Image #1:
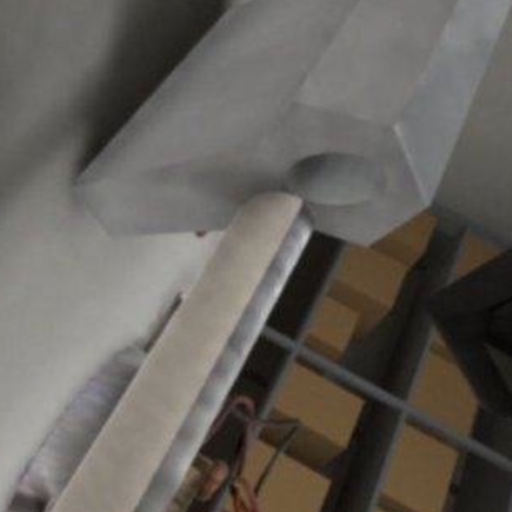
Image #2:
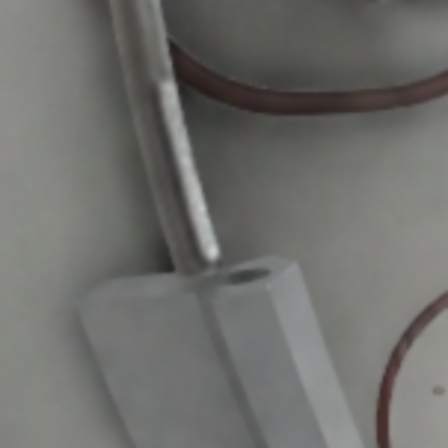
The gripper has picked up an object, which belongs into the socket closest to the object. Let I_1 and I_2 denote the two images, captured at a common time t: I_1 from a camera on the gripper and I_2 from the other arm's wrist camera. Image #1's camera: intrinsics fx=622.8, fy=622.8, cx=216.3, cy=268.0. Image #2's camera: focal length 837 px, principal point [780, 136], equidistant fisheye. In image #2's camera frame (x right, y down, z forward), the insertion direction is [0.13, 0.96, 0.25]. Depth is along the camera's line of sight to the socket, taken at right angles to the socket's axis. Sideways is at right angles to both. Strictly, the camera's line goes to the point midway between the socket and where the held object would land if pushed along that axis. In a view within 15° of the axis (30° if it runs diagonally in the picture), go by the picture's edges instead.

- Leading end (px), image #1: [279, 206]
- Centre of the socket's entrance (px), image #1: [333, 180]
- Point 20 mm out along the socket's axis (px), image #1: [254, 323]
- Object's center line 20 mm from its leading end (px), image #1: [201, 341]
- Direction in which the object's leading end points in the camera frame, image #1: [0.44, -0.72, 0.54]
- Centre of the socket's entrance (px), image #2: [243, 276]
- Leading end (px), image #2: [202, 280]
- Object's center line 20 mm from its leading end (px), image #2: [169, 167]
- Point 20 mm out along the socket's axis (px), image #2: [209, 162]
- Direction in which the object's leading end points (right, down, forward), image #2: [0.12, 0.96, 0.25]
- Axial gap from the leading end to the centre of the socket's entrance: 0.7 mm
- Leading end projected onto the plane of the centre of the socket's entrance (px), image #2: [204, 284]
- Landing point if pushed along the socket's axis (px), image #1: [281, 201]

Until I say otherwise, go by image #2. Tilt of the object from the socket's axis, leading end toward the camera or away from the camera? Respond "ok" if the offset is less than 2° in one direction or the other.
ok
